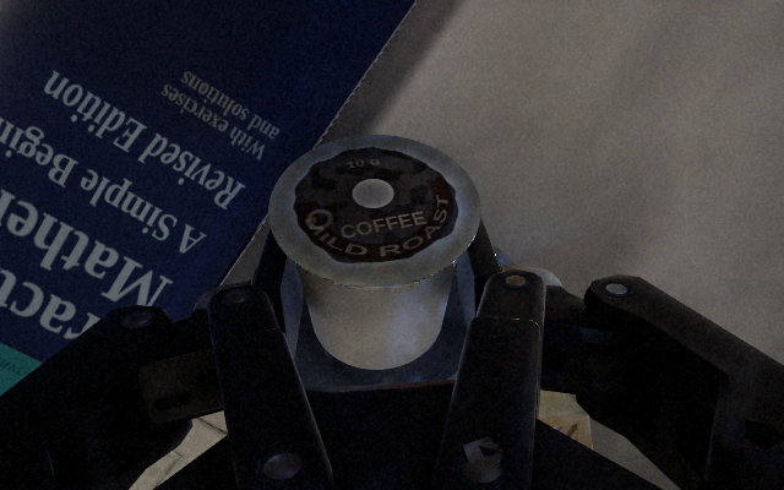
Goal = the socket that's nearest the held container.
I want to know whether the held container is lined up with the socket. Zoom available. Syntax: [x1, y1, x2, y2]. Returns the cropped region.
[220, 80, 610, 470]
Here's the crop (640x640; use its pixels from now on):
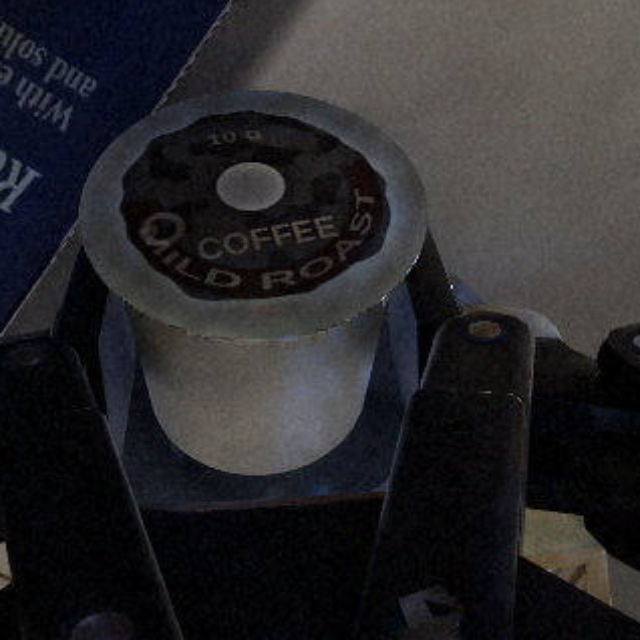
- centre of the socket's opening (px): (293,393)
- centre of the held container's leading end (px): (257,385)
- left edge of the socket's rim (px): (160,408)
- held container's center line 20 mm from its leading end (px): (256,312)
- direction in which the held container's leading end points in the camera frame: [0.00, 0.66, 0.75]
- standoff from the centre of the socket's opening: 3.9 mm
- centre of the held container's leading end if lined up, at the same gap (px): (292,381)
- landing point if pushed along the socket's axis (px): (259,397)
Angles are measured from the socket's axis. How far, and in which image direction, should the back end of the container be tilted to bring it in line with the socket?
4° to the left
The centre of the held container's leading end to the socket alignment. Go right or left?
right
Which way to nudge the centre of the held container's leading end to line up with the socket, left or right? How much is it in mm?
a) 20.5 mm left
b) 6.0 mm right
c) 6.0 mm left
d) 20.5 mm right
b
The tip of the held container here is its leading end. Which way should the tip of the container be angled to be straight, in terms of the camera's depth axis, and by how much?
Away from the camera, 2°
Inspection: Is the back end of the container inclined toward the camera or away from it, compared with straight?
The back end is inclined 2° away from the camera.
